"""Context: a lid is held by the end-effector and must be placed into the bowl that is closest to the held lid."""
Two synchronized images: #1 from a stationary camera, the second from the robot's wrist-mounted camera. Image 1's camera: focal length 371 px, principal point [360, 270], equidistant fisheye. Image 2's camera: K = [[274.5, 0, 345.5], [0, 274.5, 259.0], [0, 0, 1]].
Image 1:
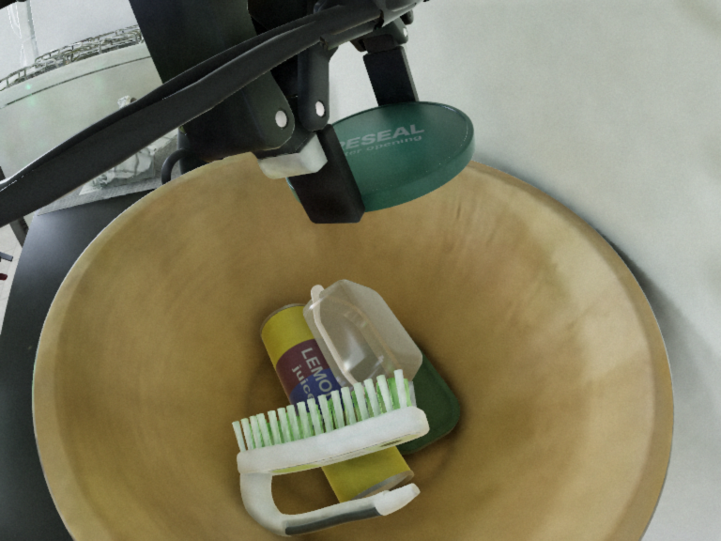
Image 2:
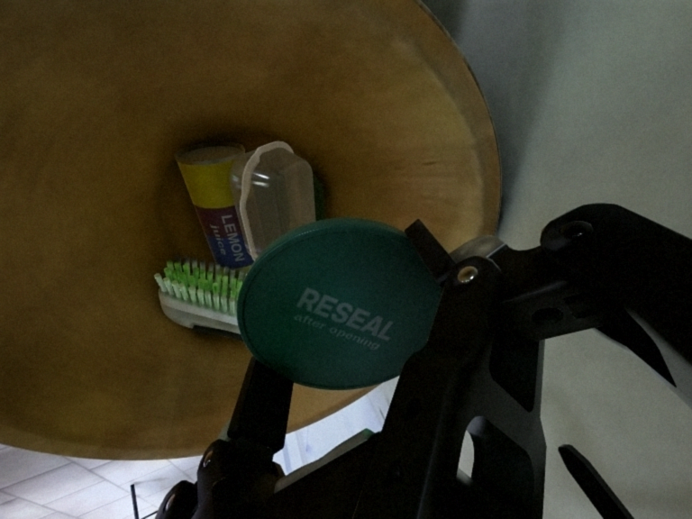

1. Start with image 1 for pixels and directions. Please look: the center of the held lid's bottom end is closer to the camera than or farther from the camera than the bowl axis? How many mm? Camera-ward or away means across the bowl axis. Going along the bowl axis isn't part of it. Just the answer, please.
37.3 mm farther

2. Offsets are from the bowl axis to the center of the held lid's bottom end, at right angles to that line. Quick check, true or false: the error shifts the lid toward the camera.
False

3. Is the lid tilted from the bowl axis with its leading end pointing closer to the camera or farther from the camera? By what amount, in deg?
3.5 degrees farther

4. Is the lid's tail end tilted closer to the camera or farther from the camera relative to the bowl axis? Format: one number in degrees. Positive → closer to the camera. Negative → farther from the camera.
3.5

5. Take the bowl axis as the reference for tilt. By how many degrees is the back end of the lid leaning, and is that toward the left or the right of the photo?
20.1°, toward the left.

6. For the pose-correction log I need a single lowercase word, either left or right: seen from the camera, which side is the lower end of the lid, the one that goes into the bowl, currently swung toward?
right
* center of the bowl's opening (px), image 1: [367, 278]
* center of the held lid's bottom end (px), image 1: [380, 153]
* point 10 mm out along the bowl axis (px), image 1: [368, 261]
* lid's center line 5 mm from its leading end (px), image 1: [377, 144]
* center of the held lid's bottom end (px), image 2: [344, 311]
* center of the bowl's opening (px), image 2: [286, 307]
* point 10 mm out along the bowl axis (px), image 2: [290, 319]
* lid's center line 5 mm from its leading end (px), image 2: [345, 319]
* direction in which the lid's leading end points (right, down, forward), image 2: [-0.06, -0.49, 0.87]
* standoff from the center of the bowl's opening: 43.1 mm
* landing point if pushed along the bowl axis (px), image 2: [314, 257]
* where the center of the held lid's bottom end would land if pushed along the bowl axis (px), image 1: [372, 228]

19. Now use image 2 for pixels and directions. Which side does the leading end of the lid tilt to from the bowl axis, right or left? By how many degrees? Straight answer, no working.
16.9 degrees right

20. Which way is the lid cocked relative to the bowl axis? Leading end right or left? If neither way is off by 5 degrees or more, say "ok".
right
